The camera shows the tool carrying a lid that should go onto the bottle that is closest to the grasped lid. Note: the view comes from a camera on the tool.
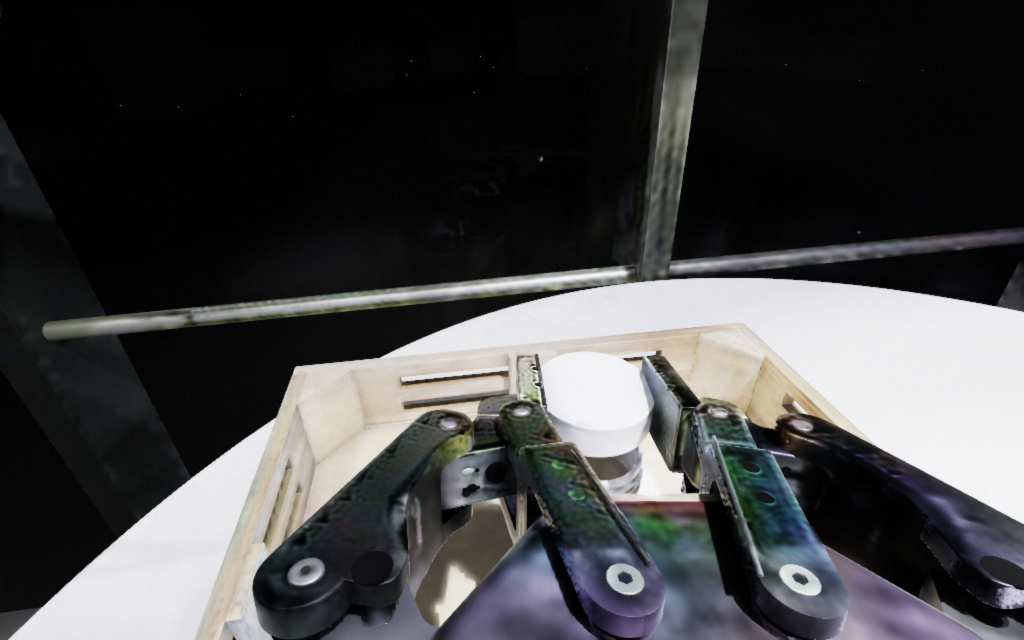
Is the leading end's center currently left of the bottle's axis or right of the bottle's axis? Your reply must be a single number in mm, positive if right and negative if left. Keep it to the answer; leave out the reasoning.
-3

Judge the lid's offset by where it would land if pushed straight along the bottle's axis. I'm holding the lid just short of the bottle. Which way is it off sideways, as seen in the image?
Left.

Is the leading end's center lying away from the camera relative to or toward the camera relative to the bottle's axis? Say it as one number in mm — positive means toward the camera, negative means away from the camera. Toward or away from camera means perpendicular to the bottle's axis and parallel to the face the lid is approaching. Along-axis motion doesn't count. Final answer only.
4

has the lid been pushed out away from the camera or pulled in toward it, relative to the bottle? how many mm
pulled in toward the camera, 4 mm
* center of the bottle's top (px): (594, 445)
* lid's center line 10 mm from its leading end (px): (593, 390)
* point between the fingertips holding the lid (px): (587, 379)
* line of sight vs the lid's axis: 48°
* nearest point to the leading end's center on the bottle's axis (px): (598, 405)
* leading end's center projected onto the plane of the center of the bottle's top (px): (586, 453)
